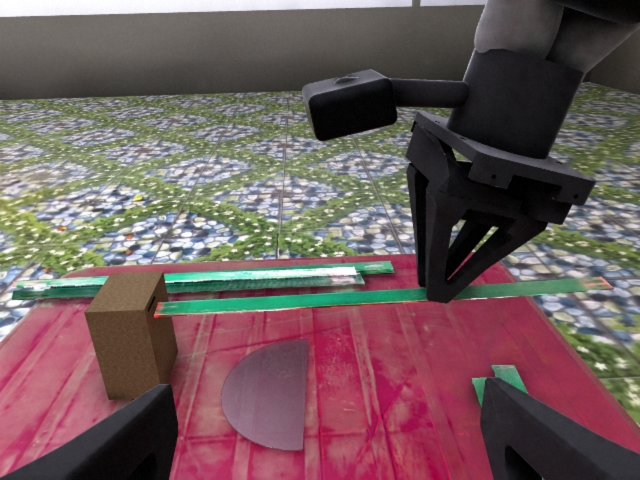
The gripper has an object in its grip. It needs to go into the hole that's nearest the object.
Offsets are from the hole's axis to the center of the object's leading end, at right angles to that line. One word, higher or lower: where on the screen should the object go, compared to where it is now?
higher
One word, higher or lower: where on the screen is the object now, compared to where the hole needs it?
lower
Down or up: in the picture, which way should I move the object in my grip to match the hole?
up
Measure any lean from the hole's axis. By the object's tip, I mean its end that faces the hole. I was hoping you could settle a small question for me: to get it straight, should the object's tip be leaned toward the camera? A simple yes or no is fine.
No
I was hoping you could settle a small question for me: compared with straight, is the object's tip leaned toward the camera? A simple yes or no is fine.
Yes
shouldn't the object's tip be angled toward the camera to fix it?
no
